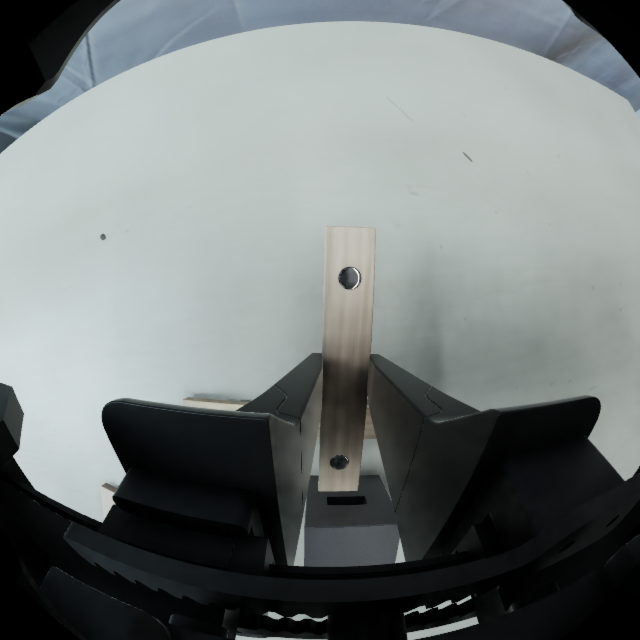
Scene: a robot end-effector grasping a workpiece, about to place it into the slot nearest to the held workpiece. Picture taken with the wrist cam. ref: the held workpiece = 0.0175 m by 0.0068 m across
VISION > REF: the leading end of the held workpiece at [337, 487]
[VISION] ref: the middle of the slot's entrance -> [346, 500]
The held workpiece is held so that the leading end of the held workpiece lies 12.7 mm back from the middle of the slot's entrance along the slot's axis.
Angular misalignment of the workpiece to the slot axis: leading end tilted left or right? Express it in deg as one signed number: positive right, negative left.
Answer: -1

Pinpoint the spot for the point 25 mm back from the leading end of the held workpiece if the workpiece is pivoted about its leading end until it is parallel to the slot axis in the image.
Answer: [340, 437]

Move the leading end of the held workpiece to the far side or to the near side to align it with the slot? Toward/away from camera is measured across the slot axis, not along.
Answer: far side

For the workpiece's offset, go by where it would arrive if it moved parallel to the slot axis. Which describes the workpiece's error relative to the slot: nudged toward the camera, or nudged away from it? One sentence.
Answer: It's nudged toward the camera.

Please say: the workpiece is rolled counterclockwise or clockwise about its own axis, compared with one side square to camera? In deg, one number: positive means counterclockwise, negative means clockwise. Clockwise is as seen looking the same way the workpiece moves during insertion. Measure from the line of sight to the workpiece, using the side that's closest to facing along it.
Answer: +6

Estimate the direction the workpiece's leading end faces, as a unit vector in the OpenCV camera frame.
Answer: [-0.02, 0.99, 0.17]

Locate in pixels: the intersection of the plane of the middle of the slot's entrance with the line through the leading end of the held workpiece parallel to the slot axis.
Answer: [336, 509]

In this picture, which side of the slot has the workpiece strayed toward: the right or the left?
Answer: It has strayed toward the left.

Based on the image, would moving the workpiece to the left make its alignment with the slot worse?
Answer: Yes

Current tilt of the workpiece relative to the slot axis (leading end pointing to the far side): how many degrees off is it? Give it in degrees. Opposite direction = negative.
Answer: +13

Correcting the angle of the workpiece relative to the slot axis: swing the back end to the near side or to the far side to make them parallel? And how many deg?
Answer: 13° to the far side

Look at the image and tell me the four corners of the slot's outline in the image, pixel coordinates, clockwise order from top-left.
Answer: [326, 496], [364, 496], [367, 504], [327, 505]
